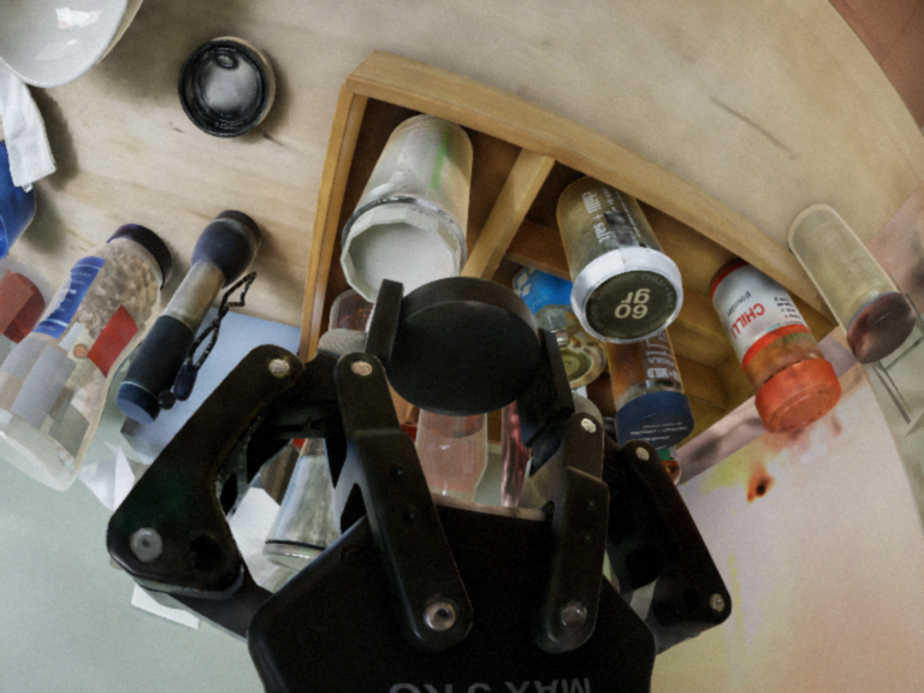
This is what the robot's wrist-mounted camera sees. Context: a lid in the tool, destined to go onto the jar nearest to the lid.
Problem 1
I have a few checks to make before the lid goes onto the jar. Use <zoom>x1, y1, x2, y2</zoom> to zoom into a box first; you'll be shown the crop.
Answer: <zoom>270, 60, 710, 500</zoom>
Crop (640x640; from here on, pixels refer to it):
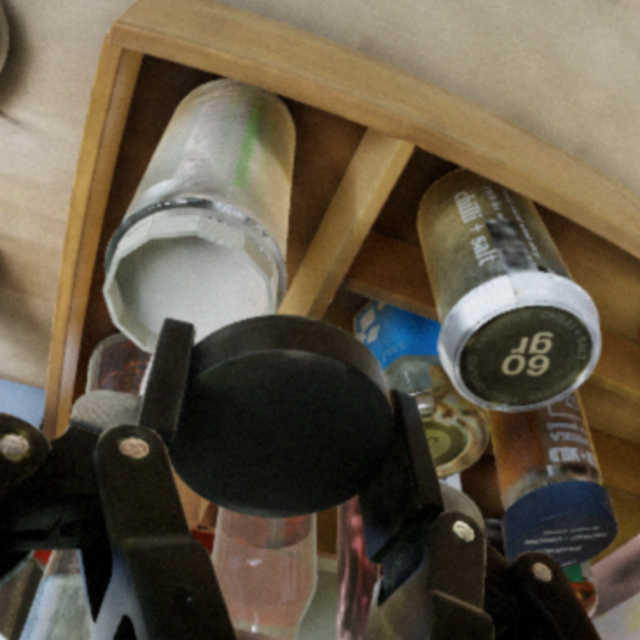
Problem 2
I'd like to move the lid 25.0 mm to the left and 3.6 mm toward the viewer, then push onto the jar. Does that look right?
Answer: Not yet. Swing the lid's rear end 3° to the left and 8° away from the viewer, pivoting on its leading end. Then make that move, and push it straight on.
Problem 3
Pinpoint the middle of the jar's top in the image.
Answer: [188, 303]
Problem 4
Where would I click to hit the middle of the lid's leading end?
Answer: [279, 407]
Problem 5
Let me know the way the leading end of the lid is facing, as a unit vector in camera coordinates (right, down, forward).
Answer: [-0.02, -0.67, 0.75]
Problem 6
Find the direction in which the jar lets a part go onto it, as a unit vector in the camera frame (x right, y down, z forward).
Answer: [0.05, -0.76, 0.65]
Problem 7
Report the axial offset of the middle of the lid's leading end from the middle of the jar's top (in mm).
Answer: 27.0
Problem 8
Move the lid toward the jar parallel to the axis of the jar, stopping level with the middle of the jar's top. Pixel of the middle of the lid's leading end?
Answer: [284, 328]
